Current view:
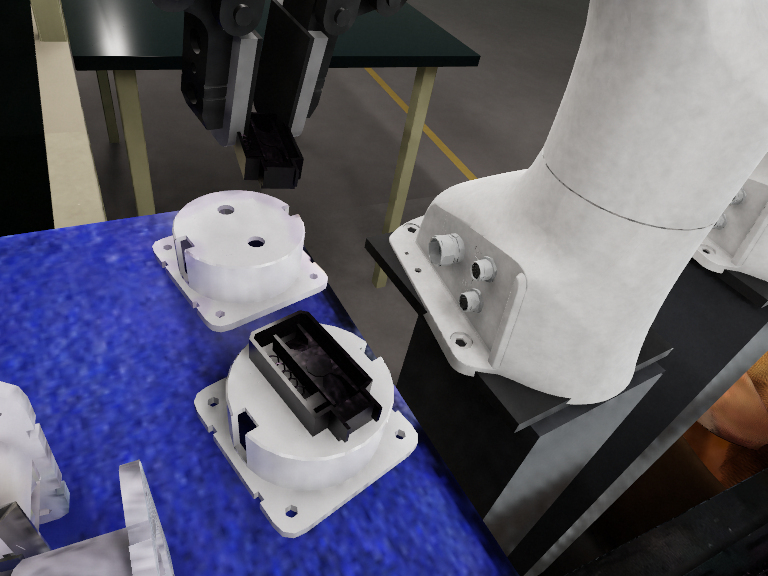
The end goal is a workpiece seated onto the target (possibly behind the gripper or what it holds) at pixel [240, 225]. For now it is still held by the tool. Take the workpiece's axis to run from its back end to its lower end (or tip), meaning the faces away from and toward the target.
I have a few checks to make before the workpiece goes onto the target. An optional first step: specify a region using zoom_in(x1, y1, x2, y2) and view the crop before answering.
zoom_in(10, 50, 340, 380)
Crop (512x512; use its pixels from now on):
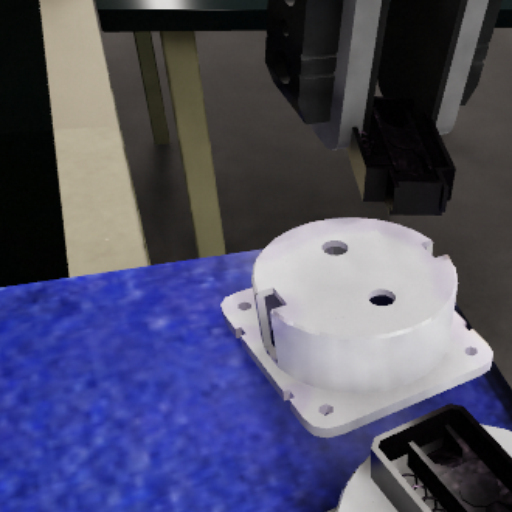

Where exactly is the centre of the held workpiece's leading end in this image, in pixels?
(395, 168)

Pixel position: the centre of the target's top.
(357, 272)

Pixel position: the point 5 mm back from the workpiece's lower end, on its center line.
(398, 147)

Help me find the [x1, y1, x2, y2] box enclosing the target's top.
[252, 216, 458, 337]

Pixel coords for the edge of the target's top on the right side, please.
(458, 275)

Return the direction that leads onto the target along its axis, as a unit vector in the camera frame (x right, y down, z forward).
[-0.17, 0.72, 0.67]

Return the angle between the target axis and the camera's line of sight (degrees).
53

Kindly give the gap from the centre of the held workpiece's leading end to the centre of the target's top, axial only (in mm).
18

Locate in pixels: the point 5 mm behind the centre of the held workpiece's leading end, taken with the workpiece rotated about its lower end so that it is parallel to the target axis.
(396, 147)

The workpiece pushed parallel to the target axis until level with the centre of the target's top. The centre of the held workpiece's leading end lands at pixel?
(393, 241)

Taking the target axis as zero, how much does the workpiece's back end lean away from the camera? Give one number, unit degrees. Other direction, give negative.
0

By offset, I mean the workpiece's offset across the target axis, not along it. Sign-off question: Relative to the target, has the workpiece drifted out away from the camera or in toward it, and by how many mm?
Out away from the camera, 12 mm

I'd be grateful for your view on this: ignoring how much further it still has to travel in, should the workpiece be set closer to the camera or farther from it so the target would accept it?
closer
